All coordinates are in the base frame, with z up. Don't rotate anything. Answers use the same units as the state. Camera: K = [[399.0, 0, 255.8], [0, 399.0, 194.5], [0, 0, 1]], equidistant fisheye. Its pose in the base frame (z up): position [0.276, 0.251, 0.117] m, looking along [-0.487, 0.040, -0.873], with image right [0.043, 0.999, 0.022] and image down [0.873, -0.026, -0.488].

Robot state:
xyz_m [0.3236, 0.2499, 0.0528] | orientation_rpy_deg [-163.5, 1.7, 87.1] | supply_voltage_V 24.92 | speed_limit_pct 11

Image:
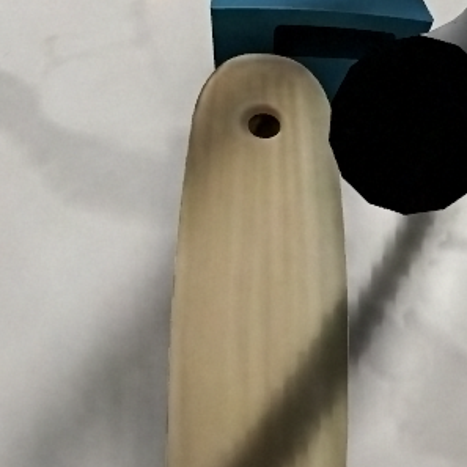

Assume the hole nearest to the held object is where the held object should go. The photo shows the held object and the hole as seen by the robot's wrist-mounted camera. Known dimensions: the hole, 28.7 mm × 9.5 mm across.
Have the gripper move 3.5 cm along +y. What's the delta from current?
[0.0000, 0.0350, 0.0000]

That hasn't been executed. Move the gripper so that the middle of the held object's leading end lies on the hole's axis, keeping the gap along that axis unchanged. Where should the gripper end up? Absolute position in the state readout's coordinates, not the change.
[0.3240, 0.2662, 0.0556]
